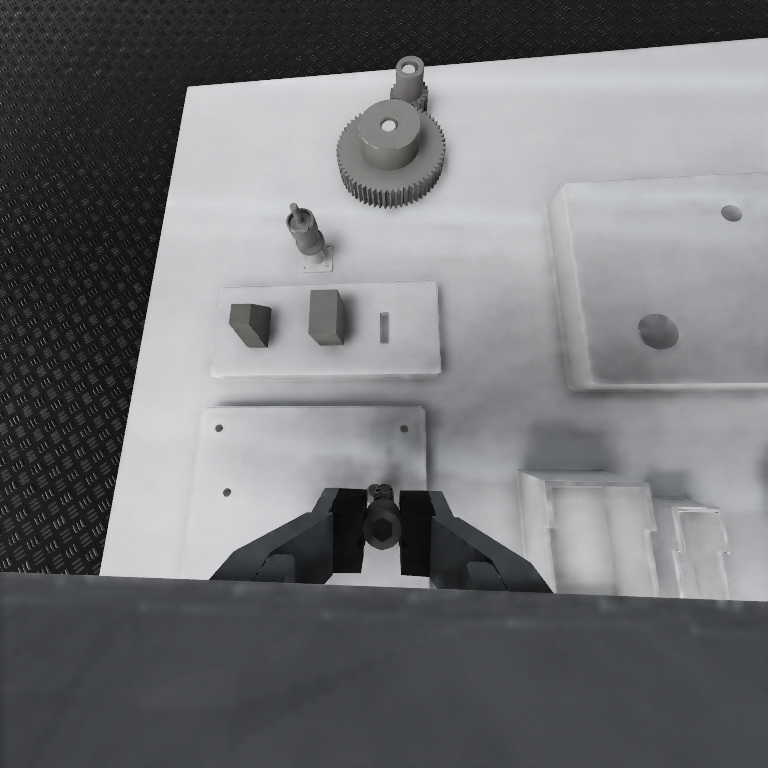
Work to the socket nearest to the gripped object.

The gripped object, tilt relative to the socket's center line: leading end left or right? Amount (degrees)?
left, 4°

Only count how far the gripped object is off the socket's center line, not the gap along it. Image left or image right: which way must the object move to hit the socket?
Image left

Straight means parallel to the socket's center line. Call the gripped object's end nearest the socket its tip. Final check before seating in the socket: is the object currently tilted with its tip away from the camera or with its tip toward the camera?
It is tilted with its tip 6° toward the camera.

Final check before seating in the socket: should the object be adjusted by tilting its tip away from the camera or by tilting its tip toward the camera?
It should be adjusted by tilting its tip 6° away from the camera.

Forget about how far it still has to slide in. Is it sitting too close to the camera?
Yes

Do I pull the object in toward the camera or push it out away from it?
Push it out away from the camera, 2.6 mm.
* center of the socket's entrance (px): (375, 494)
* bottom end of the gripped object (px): (384, 492)
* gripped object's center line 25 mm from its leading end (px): (382, 523)
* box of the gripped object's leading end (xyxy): [374, 482, 393, 502]
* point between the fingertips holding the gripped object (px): (383, 506)
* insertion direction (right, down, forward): [0.06, 0.17, 0.98]
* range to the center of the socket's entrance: 11.7 cm
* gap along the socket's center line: 2.9 mm
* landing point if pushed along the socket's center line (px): (384, 490)
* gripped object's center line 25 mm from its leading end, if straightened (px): (379, 514)
